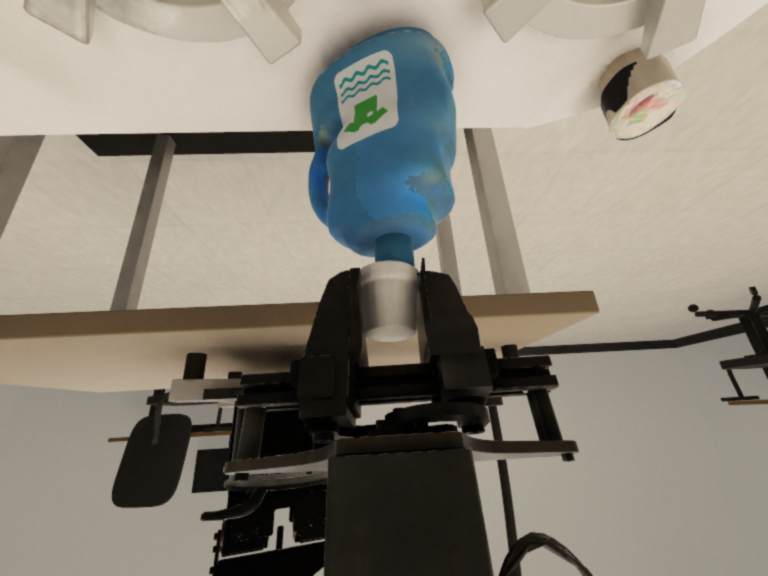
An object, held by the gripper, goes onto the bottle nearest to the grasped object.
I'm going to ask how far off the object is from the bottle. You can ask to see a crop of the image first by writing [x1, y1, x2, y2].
[310, 230, 450, 370]
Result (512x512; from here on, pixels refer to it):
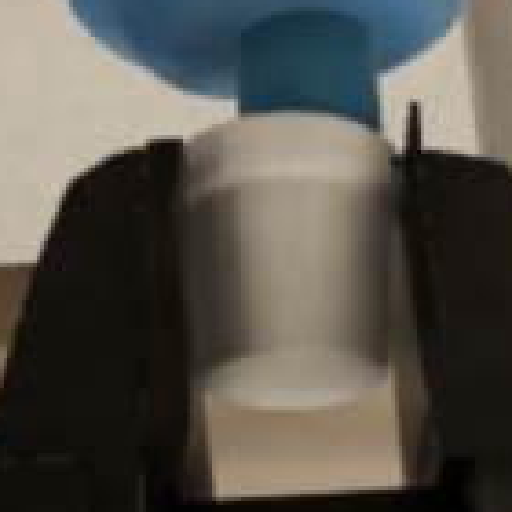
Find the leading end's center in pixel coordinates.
(284, 169)
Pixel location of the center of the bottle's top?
(311, 146)
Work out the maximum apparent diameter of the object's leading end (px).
232 px
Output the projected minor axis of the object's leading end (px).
110 px
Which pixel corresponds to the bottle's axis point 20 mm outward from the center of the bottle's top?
(325, 327)
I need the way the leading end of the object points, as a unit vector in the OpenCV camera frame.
[-0.04, -0.90, 0.44]
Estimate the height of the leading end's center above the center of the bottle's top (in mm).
1.7 mm
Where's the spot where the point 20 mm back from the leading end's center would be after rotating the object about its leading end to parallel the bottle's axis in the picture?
(296, 349)
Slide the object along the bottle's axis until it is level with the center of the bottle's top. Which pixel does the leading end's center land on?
(283, 154)
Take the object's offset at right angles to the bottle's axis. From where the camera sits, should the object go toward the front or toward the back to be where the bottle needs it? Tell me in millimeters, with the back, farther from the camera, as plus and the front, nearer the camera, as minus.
-1.5 mm
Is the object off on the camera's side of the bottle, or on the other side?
the other side
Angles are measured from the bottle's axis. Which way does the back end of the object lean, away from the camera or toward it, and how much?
Toward the camera, 5 degrees.
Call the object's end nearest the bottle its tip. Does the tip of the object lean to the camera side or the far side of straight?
It leans to the far side, by 5°.
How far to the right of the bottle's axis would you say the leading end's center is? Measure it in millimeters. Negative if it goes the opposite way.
-3.1
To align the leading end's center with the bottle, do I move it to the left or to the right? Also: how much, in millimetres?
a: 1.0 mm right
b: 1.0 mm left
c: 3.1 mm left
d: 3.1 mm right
d
